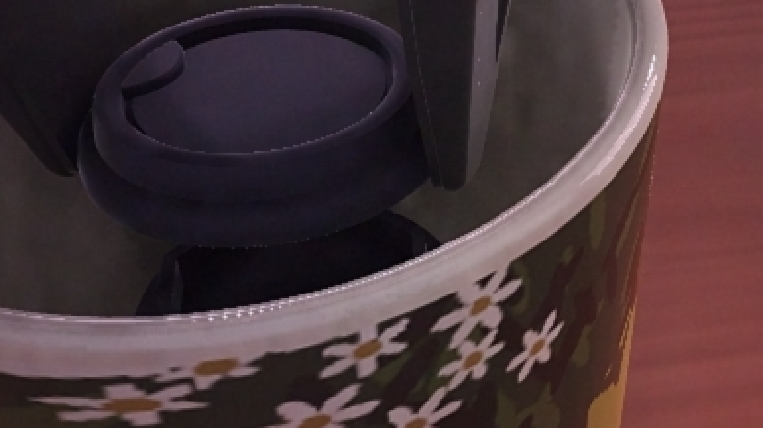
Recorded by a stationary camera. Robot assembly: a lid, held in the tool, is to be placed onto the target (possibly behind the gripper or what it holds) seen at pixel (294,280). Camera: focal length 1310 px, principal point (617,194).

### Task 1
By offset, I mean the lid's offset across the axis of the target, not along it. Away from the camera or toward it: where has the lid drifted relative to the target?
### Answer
Away from it
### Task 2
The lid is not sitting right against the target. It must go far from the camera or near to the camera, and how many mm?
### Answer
Near to the camera, by 2.6 mm.
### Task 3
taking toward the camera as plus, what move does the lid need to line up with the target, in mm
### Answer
+2.6 mm
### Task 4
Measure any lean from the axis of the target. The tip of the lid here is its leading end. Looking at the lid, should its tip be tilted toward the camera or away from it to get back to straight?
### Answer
away
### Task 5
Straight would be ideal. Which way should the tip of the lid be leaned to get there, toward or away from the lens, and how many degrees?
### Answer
Away from the lens, 5°
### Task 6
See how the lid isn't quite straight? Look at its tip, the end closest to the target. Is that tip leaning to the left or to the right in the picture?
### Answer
Left
